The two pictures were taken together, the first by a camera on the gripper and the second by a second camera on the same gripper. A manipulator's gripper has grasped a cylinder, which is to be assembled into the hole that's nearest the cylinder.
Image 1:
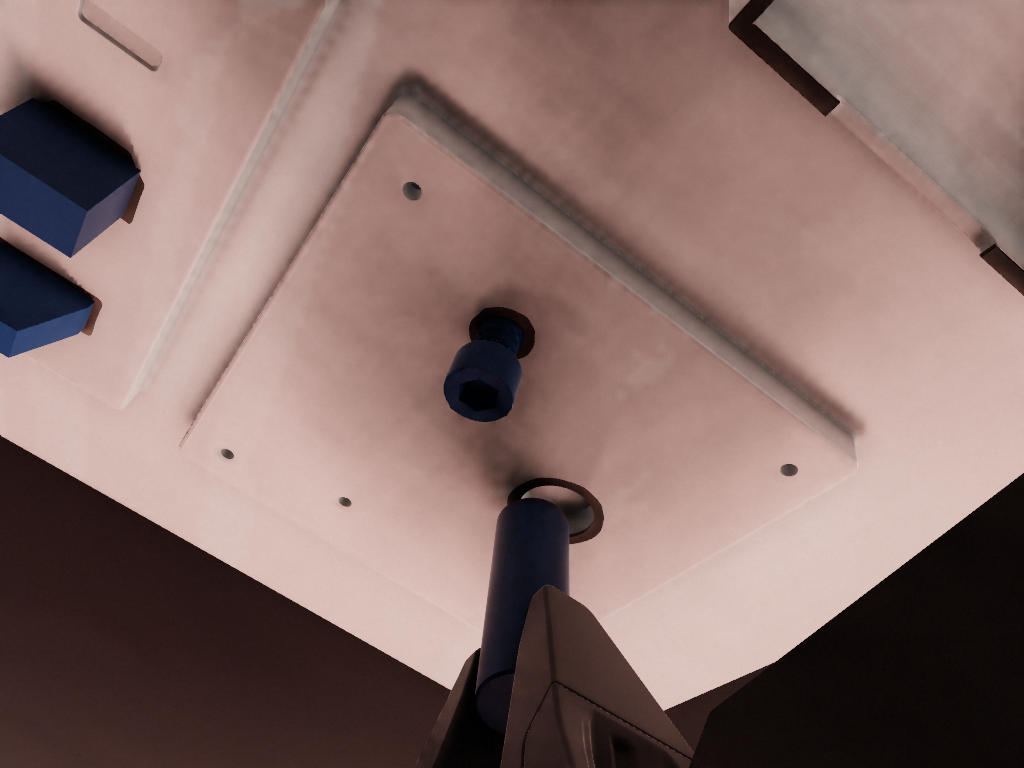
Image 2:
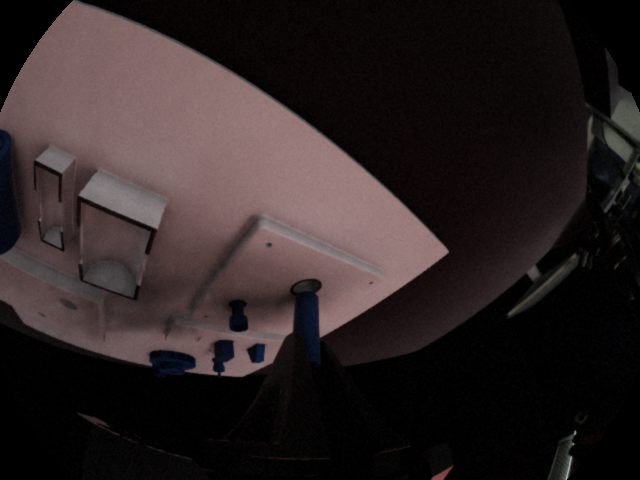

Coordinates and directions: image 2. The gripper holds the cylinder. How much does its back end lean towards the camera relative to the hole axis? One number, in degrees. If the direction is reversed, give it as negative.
+11
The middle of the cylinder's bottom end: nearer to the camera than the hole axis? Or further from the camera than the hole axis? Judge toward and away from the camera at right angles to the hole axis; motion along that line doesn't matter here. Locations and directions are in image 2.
Further
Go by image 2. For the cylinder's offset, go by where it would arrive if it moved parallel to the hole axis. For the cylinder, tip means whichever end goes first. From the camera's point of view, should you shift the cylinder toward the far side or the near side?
The near side
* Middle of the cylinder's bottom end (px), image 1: [532, 526]
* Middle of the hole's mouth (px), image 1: [556, 512]
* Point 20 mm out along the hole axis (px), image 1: [540, 584]
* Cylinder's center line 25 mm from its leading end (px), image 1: [528, 605]
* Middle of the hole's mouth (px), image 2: [306, 288]
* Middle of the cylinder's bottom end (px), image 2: [306, 298]
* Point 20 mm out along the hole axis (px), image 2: [312, 314]
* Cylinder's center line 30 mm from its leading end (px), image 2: [306, 337]
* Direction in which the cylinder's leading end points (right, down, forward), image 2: [-0.03, -0.62, 0.79]
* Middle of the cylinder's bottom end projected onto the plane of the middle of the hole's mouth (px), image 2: [305, 291]
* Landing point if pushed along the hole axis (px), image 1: [537, 508]
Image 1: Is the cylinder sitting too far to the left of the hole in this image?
Yes
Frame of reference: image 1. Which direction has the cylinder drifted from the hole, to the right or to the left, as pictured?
It has drifted to the left.
